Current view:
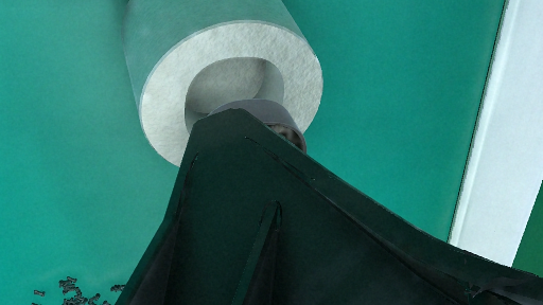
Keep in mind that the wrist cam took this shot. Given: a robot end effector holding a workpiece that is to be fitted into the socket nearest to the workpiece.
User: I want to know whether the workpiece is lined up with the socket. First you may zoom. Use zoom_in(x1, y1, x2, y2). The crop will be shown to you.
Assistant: zoom_in(130, 20, 350, 240)
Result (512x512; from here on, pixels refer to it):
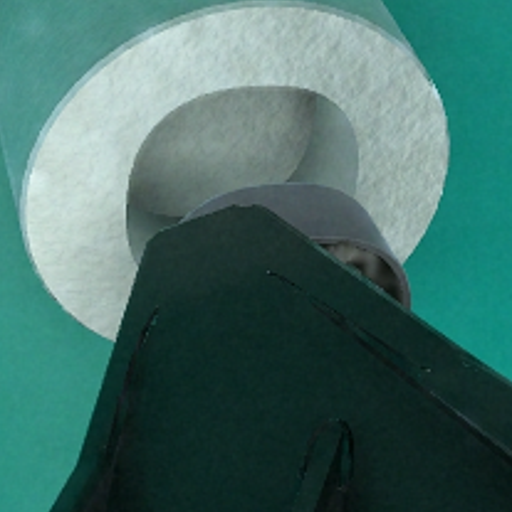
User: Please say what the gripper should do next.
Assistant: Shift the workpiece 0.2 cm right and 0.2 cm to the near side. Then guide it straight in.
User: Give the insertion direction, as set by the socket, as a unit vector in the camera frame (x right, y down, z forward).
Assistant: [-0.29, -0.64, 0.71]
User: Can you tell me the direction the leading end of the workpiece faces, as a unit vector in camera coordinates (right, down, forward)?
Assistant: [-0.28, -0.65, 0.71]
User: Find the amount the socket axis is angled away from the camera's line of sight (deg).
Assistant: 39.6°
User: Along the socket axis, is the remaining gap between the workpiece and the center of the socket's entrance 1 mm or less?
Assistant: no
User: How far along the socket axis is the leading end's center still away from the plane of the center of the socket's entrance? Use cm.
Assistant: 1.2 cm
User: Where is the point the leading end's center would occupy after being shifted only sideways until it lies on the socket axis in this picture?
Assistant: (272, 265)
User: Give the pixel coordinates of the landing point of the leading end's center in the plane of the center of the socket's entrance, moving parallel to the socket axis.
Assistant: (235, 214)
